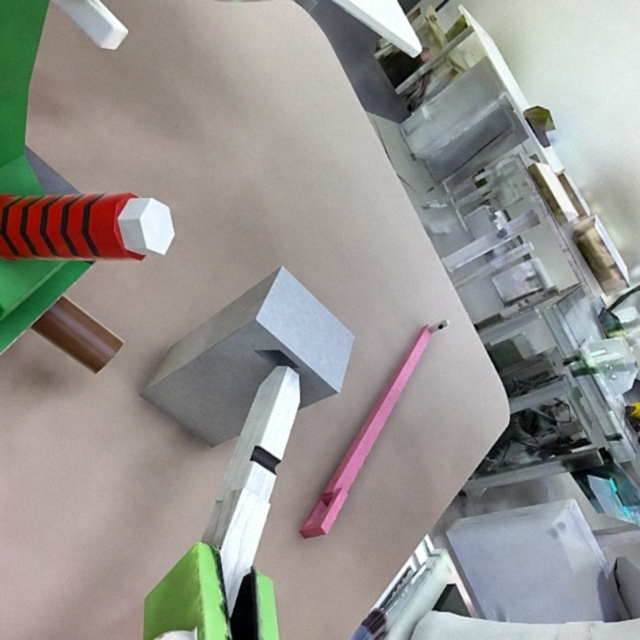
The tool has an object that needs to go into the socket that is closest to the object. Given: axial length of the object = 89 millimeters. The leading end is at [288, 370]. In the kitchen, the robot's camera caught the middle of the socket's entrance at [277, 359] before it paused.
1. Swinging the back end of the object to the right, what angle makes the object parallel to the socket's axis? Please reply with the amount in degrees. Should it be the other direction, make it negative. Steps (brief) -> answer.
Leading end at [288, 370]
50 mm back along its center line: [248, 483]
If it were straight, that would be at [246, 479]
The difference has a component of 3.2 px to the right
At about 2.97 px/mm, that's 3.2 / 2.97 = 1.1 mm
Its back end leans asin(1.1 / 50) = 1° that way, so its leading end points to the left
Answer: -1
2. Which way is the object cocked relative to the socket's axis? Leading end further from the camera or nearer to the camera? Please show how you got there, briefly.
If it were straight, the object would be seen about 51° from end-on
It's seen about 54° from end-on
Its back end leans 54 - 51 = 3° further from the camera, so its leading end points nearer to the camera
Answer: Nearer
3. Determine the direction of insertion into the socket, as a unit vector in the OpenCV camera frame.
[0.23, -0.65, 0.72]
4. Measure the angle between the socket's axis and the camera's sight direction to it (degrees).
50°
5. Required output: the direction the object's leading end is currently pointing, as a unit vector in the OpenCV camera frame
[0.23, -0.70, 0.68]
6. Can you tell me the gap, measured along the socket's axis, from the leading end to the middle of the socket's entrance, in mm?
2.0 mm
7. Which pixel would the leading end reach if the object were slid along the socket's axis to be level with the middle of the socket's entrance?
[289, 366]
